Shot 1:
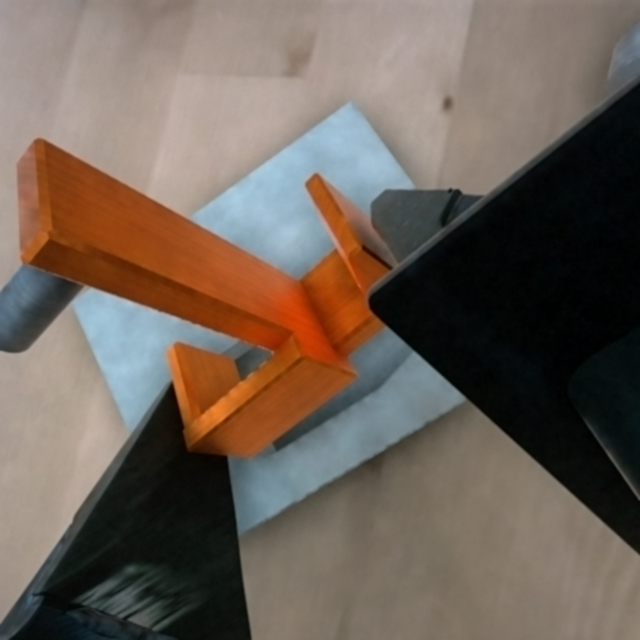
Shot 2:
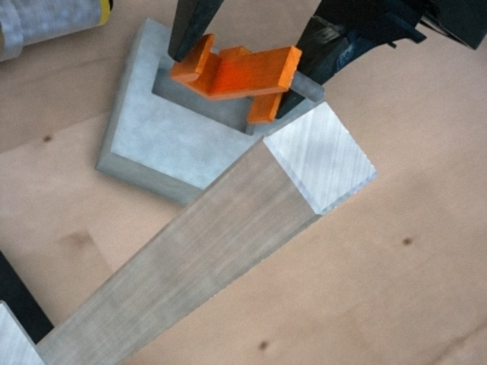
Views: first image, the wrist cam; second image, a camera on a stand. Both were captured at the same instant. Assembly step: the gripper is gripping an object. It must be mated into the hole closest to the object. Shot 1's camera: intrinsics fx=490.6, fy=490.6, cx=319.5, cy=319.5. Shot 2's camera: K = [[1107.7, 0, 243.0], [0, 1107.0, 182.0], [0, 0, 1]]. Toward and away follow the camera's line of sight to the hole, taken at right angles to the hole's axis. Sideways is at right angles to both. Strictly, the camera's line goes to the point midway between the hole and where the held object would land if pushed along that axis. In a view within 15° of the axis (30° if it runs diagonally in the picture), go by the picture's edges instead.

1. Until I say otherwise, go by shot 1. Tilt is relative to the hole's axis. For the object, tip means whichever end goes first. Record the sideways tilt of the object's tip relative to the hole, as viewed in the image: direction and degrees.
Right, 21.4°
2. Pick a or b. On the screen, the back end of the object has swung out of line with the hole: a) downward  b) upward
b
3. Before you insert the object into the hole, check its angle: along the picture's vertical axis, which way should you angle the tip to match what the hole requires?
Up
